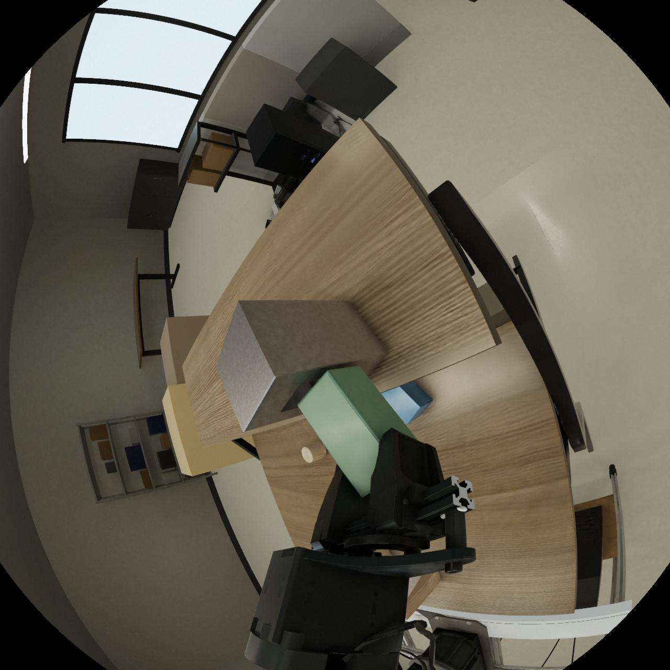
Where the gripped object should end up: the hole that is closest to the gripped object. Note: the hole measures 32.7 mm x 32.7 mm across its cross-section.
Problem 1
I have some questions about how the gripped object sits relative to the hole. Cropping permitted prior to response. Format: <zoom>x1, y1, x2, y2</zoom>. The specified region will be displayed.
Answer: <zoom>230, 290, 420, 480</zoom>
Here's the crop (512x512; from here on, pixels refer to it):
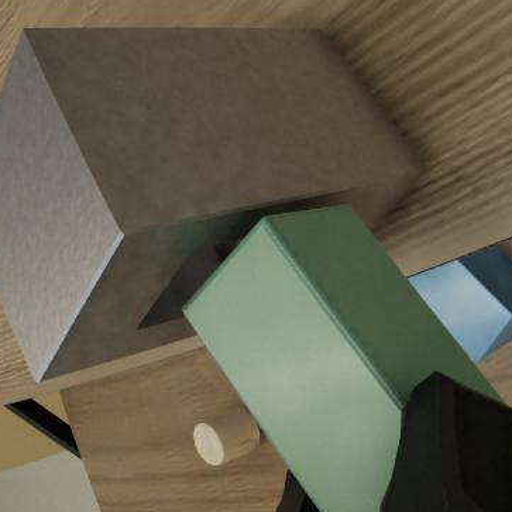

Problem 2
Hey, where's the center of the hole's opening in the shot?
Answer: x=221, y=278

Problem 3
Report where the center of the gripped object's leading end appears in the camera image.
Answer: x=264, y=254

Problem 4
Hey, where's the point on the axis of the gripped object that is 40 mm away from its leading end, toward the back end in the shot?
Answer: x=380, y=412

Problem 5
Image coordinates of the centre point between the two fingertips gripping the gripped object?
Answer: x=408, y=436

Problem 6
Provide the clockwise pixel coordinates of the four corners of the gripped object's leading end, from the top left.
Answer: x=261, y=213, x=348, y=201, x=267, y=286, x=177, y=309

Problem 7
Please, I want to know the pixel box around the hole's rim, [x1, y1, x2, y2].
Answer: [134, 222, 310, 331]

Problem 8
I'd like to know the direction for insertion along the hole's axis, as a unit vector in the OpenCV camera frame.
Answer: [-0.51, -0.74, 0.44]

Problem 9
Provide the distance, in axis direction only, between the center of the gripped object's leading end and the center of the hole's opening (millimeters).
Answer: 4 mm

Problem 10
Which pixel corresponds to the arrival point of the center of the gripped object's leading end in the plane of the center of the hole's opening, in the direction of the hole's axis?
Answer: x=255, y=239

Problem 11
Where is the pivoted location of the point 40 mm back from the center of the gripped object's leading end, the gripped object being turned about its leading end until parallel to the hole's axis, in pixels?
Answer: x=369, y=420

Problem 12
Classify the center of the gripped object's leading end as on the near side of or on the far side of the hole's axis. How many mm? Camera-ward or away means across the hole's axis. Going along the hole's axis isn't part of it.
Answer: near side, 10 mm

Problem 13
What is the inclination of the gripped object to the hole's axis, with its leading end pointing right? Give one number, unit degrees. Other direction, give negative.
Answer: -4

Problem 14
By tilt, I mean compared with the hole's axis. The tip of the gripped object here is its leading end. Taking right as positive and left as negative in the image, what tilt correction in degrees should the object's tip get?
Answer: 4°

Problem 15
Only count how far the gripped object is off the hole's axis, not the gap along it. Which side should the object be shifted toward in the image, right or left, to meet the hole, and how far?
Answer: Left, 11 mm

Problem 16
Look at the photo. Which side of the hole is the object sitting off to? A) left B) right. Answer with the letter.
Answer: B

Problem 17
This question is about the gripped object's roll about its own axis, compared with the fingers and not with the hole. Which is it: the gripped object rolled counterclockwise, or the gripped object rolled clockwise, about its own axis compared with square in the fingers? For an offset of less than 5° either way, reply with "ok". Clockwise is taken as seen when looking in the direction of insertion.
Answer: clockwise

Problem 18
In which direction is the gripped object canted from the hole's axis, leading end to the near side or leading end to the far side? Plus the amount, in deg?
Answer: near side, 1°

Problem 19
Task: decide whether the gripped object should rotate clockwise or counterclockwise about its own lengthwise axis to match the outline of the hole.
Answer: counterclockwise

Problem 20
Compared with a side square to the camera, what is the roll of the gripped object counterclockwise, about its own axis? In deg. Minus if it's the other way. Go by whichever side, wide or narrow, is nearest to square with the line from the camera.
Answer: +35
